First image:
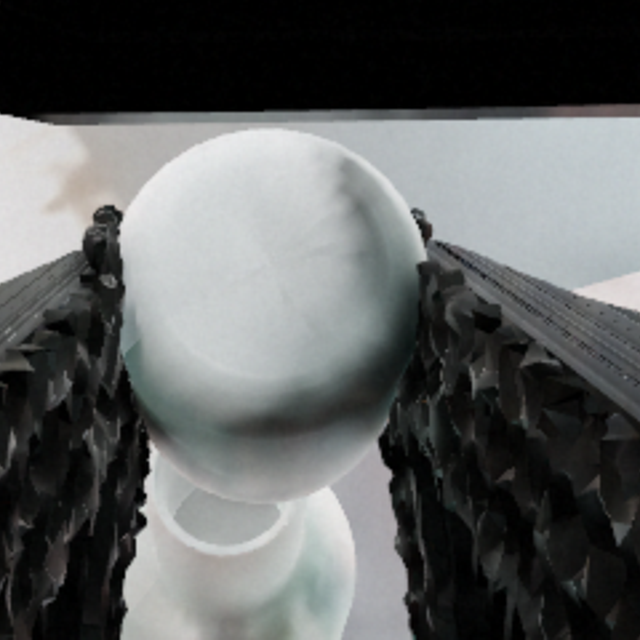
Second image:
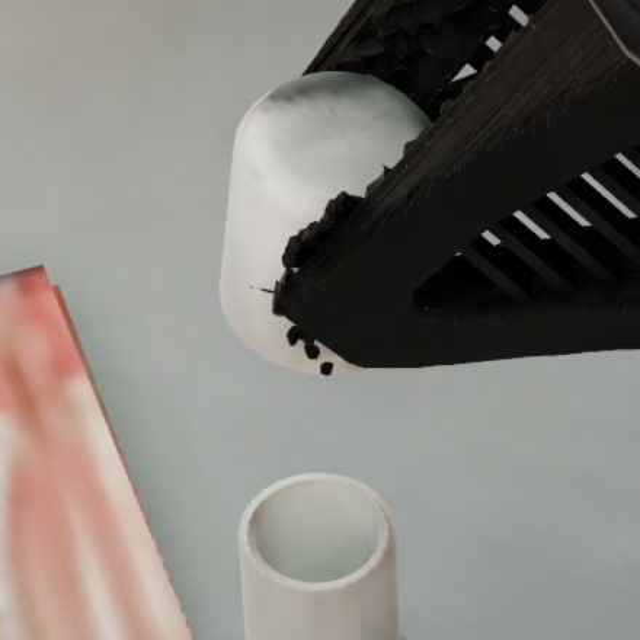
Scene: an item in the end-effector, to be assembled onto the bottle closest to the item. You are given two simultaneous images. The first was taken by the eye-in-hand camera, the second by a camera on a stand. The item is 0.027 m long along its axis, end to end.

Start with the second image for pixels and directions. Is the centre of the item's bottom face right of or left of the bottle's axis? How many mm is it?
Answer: right, 2.0 mm
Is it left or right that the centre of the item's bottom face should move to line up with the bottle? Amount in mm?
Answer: left, 2.0 mm
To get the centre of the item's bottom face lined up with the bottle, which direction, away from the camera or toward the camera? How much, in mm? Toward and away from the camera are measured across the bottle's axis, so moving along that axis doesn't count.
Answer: toward, 3.4 mm
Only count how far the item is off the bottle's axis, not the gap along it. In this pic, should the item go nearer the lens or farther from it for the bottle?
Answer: Nearer
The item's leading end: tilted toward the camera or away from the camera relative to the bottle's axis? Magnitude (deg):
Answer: away, 1°
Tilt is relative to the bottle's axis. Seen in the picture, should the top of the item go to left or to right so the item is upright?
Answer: left
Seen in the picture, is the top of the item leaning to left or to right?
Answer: right
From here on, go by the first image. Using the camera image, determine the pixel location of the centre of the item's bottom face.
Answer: (265, 364)
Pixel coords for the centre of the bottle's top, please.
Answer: (227, 477)
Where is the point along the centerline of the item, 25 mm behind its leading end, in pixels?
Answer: (269, 272)
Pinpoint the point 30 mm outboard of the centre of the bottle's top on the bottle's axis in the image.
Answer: (227, 379)
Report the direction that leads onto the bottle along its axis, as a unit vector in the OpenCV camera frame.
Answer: [-0.07, 0.59, 0.80]
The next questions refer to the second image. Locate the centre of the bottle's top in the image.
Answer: (317, 534)
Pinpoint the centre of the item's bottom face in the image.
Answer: (322, 296)
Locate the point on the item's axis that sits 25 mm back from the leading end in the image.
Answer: (339, 149)
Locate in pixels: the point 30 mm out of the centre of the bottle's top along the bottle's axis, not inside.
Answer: (308, 370)
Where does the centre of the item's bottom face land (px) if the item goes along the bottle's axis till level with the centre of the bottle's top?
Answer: (333, 511)
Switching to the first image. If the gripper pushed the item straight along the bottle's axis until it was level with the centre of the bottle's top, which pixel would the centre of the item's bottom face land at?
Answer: (257, 495)
